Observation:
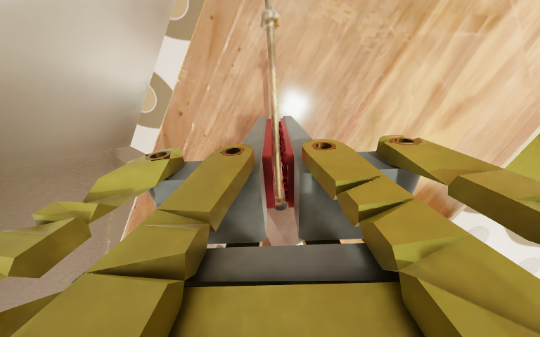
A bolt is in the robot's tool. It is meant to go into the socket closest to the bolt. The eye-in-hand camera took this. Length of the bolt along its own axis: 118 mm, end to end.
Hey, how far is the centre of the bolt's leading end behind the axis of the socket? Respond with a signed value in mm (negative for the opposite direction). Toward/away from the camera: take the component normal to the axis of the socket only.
-0.2

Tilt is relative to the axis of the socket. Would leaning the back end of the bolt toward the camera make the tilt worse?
No

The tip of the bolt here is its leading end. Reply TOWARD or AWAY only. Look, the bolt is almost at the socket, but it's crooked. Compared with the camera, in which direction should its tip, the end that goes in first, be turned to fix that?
AWAY
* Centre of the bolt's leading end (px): (279, 203)
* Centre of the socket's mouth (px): (280, 205)
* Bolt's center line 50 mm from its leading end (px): (275, 131)
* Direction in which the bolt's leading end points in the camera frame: [0.06, 0.95, 0.30]
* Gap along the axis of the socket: 1.9 mm
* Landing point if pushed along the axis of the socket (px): (279, 205)
